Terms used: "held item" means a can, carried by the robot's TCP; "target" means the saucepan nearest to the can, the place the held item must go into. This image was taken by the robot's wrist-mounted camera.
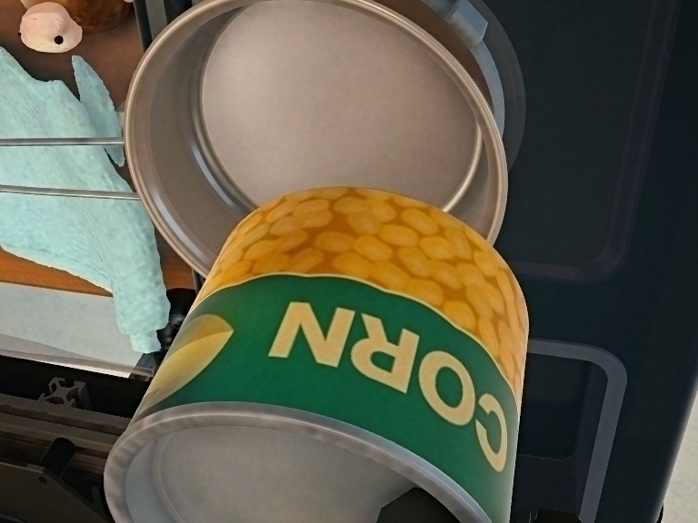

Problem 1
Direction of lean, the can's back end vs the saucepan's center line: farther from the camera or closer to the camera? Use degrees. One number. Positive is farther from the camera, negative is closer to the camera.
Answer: +4

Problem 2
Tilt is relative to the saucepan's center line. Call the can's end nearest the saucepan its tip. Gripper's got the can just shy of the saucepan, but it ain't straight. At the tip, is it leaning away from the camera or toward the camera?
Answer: Toward
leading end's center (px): (368, 312)
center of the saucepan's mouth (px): (309, 180)
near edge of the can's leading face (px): (425, 200)
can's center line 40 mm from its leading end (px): (320, 470)
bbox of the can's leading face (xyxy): [218, 184, 528, 414]
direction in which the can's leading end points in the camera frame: [0.23, -0.65, 0.73]
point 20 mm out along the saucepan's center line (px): (286, 225)
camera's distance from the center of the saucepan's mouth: 20.9 cm
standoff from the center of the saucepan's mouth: 40 mm
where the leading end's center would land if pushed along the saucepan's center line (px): (402, 210)
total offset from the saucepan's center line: 24 mm
